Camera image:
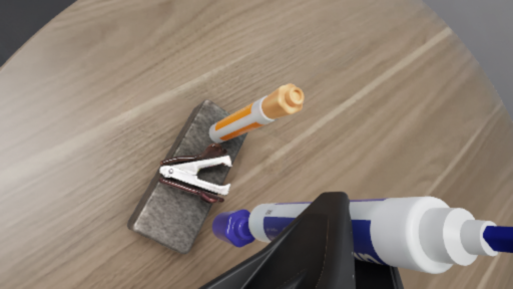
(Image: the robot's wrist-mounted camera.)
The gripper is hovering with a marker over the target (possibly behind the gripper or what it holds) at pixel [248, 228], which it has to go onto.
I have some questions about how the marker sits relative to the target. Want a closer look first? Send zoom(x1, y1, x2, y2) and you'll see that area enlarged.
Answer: zoom(210, 170, 320, 280)
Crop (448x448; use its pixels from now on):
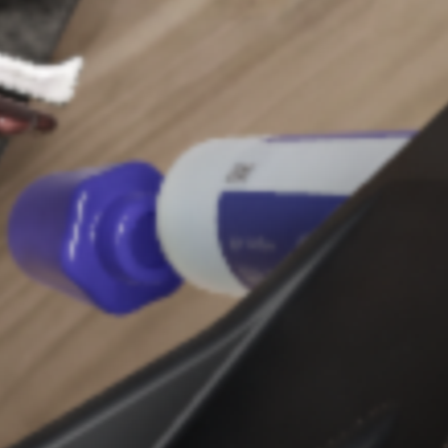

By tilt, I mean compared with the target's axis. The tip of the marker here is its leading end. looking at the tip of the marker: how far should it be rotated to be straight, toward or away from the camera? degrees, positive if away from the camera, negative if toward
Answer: -5°

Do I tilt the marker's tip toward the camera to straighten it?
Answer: Yes.

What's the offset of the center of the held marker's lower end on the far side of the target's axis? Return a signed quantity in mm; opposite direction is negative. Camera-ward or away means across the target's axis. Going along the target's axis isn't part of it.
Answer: 1.4

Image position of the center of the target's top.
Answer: (155, 240)

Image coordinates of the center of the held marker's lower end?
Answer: (224, 214)

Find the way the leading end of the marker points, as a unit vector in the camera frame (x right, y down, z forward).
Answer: [-0.41, 0.18, 0.89]

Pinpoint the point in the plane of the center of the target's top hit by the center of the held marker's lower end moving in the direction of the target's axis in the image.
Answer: (167, 210)

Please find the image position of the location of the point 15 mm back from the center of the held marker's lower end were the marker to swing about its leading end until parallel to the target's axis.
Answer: (297, 219)
